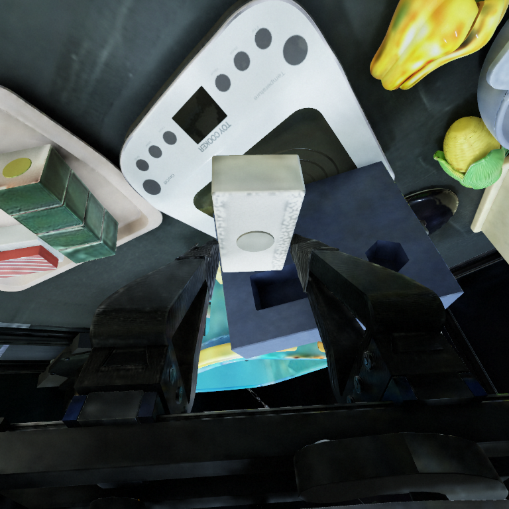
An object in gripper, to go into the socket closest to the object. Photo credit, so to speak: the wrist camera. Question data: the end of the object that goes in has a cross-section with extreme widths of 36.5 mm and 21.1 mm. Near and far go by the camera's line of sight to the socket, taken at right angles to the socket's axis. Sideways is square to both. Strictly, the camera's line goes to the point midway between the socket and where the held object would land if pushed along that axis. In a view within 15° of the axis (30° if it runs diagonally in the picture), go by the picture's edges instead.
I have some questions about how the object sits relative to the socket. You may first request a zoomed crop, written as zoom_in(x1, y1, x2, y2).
zoom_in(130, 80, 360, 310)
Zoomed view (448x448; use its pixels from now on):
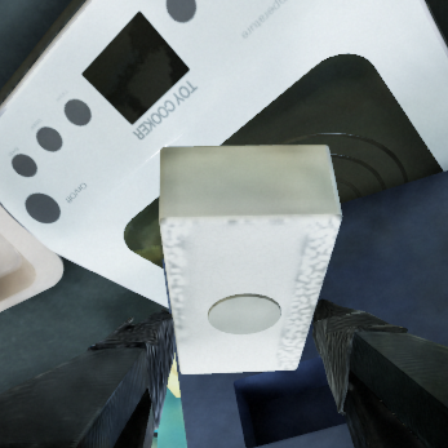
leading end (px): (237, 343)
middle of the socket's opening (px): (297, 398)
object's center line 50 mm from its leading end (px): (244, 244)
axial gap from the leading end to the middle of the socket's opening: 2.46 cm
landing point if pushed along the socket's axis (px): (254, 375)
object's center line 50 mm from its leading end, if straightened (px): (186, 246)

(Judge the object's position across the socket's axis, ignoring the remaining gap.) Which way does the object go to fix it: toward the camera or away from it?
Toward the camera, 15.1 mm.

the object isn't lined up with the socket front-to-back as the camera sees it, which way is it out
back, away from the camera

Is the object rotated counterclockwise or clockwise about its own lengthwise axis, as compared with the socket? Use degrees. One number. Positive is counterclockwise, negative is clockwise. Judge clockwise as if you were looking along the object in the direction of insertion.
-7

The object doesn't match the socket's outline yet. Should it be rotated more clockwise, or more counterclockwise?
It should be rotated more counterclockwise.

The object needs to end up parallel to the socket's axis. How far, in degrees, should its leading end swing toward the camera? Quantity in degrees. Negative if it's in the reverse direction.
6

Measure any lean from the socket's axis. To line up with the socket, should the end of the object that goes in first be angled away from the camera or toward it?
toward

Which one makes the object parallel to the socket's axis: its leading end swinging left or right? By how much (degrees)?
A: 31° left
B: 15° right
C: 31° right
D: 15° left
B

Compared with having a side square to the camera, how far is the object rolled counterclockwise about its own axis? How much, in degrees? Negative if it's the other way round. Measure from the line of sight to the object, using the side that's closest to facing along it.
7
